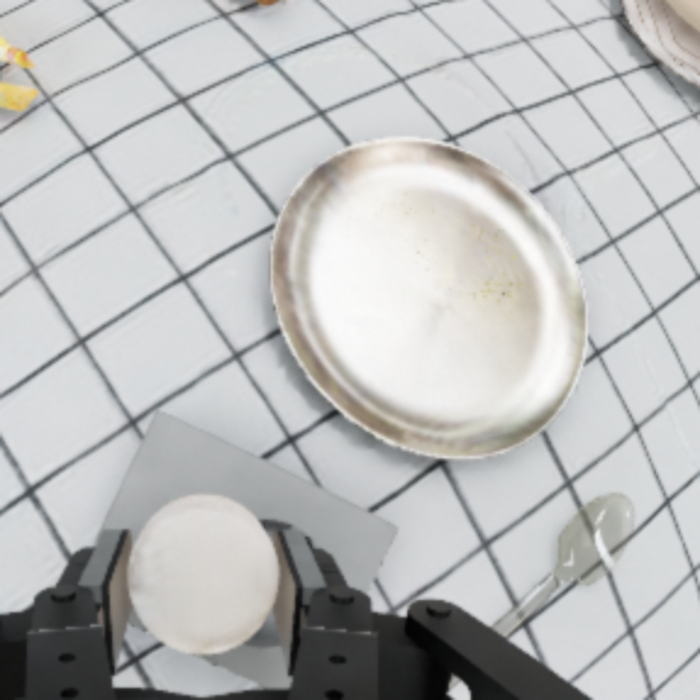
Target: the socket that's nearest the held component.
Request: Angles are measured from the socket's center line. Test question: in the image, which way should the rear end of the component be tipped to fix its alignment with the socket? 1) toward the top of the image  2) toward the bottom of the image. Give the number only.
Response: 1
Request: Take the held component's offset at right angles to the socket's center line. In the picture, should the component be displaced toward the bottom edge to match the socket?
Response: Yes
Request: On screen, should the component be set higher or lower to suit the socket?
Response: lower
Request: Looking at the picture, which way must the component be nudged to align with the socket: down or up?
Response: Down
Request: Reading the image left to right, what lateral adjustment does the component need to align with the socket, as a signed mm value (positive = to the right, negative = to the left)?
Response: +20.1 mm
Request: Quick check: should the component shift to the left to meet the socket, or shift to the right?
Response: It should shift to the right.
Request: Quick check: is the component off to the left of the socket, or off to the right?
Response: It's off to the left.
